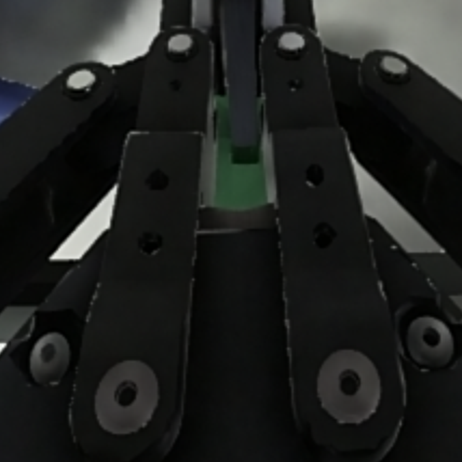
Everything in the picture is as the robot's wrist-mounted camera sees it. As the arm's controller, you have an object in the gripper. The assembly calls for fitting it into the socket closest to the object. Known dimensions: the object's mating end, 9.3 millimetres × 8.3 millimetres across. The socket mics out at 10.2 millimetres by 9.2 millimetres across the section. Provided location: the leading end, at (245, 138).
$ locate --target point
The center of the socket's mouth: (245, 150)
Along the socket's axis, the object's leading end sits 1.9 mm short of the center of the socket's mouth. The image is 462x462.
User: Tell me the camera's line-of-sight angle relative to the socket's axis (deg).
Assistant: 23
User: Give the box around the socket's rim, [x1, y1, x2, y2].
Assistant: [229, 137, 260, 164]
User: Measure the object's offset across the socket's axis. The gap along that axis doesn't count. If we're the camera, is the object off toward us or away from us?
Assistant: away from us
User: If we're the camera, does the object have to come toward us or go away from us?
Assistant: toward us
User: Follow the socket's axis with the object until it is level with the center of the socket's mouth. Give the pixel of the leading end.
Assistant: (245, 140)
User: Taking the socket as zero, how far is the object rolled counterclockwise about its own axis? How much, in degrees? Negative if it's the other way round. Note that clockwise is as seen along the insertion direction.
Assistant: 1
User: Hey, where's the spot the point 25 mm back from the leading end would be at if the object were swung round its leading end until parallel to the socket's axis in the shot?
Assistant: (243, 103)
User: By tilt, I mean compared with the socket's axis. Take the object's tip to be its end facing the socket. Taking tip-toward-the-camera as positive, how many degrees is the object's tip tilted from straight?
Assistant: 8 degrees
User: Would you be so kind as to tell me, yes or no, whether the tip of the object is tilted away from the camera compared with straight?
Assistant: No
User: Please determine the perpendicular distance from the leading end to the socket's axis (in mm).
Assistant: 3.4
